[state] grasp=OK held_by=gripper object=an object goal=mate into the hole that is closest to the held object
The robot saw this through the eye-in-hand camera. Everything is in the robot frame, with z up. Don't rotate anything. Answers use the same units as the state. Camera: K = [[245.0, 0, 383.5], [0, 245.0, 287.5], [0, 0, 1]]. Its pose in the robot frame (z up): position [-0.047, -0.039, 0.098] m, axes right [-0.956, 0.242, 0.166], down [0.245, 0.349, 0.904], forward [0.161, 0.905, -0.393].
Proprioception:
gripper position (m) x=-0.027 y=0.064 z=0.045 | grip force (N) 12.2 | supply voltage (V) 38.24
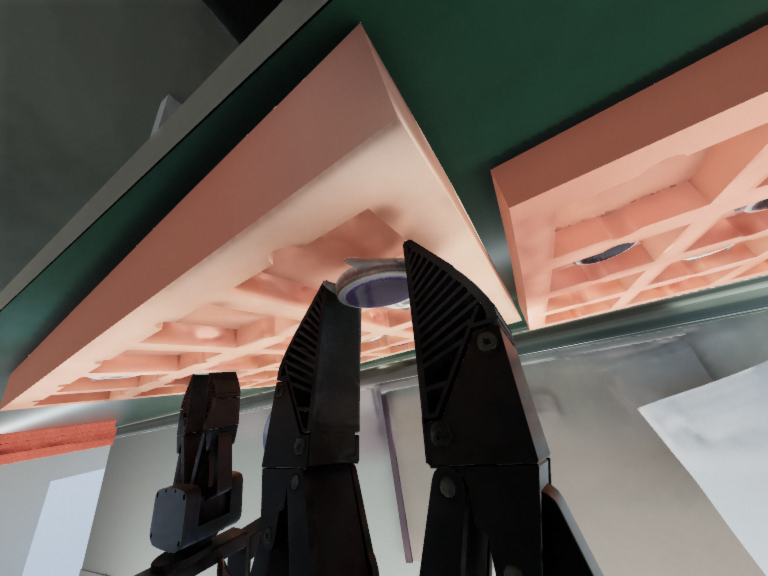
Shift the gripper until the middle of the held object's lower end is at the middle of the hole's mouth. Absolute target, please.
x=-0.007 y=0.061 z=0.042
